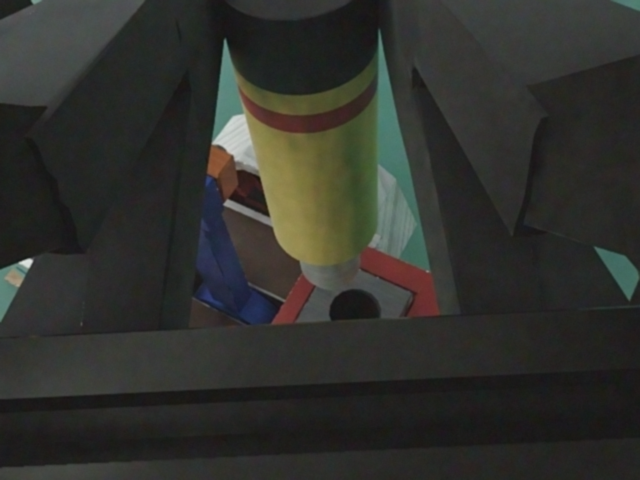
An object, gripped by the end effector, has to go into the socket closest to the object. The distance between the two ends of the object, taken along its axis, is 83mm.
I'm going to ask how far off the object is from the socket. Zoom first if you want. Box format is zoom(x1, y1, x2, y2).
zoom(150, 100, 500, 450)
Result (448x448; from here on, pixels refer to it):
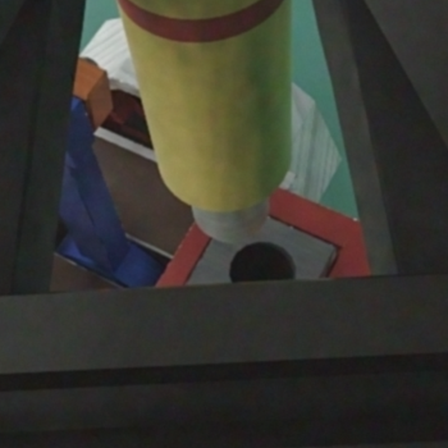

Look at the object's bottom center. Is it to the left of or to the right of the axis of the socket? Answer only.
left

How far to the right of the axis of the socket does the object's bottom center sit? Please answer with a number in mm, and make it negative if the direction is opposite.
-5.1

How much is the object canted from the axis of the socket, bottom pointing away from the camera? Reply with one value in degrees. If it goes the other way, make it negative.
-1

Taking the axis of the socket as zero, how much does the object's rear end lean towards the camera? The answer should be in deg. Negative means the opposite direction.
-1

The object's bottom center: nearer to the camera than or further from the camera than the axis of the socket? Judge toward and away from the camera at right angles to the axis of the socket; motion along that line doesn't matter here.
nearer

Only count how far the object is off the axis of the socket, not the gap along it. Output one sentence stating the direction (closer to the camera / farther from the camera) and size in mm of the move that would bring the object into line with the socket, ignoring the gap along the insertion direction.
Move it 2.8 mm farther from the camera.

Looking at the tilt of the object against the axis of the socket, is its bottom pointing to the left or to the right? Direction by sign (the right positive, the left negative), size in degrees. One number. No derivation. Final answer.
0

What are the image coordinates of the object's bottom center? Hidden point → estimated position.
(232, 215)

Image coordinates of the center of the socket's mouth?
(262, 271)

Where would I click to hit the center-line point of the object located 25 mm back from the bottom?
(222, 140)

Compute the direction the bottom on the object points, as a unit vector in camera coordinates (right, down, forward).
[0.07, 0.51, 0.85]

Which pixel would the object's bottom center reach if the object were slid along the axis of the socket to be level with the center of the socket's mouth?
(240, 284)
